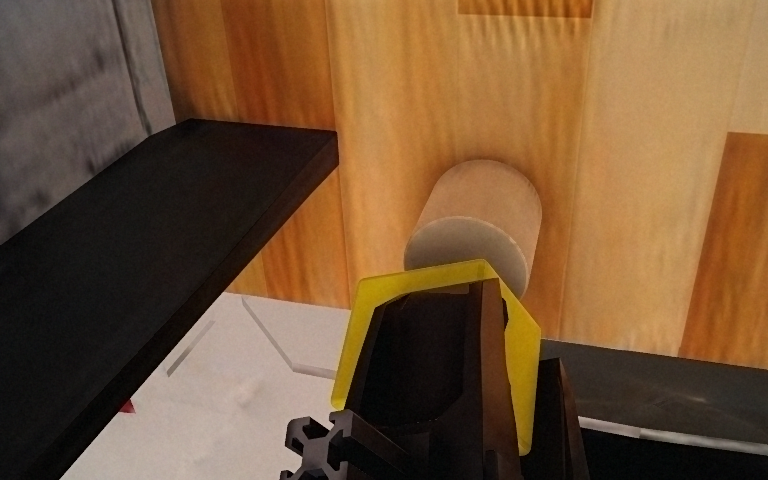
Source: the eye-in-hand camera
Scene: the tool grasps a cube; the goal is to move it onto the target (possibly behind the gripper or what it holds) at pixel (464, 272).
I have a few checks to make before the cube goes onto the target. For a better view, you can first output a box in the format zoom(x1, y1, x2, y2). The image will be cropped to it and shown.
zoom(280, 180, 530, 430)
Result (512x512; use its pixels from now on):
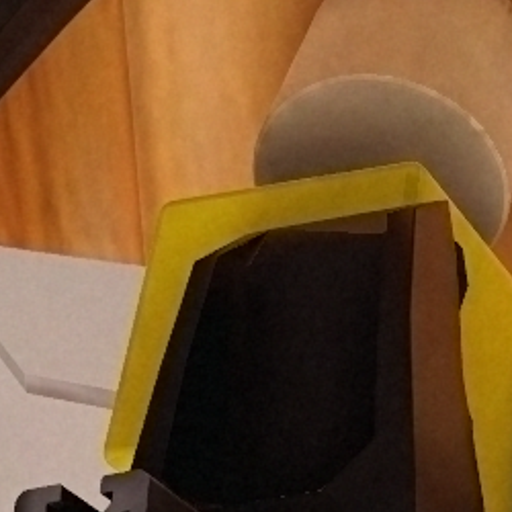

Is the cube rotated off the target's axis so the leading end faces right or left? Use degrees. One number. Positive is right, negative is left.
-9

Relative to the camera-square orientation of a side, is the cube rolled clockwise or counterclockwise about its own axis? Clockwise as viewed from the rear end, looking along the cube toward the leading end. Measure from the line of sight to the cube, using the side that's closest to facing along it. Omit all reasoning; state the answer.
Counterclockwise

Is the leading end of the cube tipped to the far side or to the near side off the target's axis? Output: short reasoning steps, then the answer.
Leading end at (350, 250)
10 mm back along its center line: (337, 336)
If it were straight, that would be at (330, 309)
The difference has a component of 28.7 px to the far side
At about 7.64 px/mm, that's 28.7 / 7.64 = 3.8 mm
Its rear end leans asin(3.8 / 10) = 22° that way, so its leading end points to the near side
Answer: Near side
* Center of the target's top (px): (376, 189)
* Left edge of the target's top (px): (252, 147)
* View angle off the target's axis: 36°
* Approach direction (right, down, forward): [0.27, -0.52, 0.81]
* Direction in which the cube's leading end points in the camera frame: [0.18, -0.82, 0.54]

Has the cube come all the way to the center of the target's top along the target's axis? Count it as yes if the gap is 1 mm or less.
No
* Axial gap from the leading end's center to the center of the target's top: 11.6 mm
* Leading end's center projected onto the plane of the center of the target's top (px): (371, 188)
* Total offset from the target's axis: 0.6 mm
